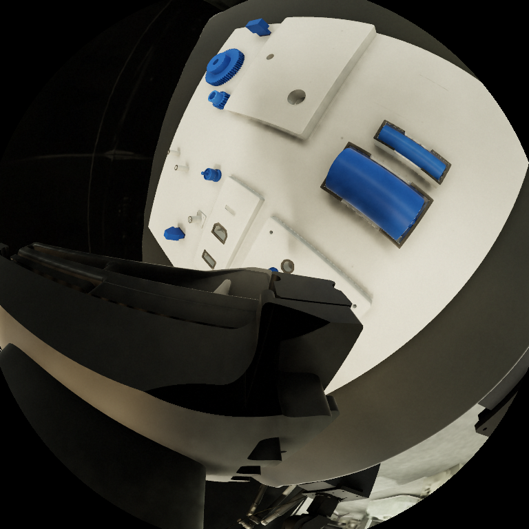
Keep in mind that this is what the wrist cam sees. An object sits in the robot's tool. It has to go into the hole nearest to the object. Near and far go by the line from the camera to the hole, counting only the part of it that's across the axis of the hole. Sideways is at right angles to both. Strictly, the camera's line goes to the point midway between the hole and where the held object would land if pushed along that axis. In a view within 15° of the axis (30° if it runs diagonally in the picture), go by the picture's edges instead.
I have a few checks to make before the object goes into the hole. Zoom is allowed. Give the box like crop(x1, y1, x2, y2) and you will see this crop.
crop(230, 240, 330, 340)
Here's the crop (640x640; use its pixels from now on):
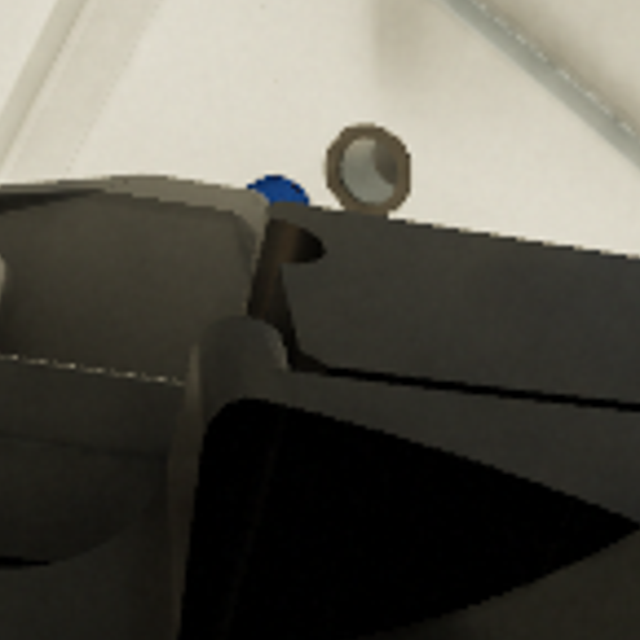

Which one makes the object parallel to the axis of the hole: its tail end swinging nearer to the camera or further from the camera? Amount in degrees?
Unclear from this view: probably between 11.0° nearer and 21.0° further. I'd look again from closer, or from another side.

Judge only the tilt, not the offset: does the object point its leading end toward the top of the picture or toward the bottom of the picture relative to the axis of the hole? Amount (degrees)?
Hard to tell from this view: somewhere between 26.0° up and 6.0° down. I'd look again from closer, or from another side.

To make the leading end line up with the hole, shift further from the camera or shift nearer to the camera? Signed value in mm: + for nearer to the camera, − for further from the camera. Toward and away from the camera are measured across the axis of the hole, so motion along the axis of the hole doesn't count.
-3

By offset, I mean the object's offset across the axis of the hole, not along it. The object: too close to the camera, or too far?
Too close
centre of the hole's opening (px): (367, 171)
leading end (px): (278, 210)
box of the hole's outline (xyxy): [338, 138, 398, 204]
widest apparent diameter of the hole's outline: 68 px
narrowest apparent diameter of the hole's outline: 58 px
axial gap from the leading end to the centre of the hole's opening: 26 mm
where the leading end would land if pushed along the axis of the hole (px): (386, 164)
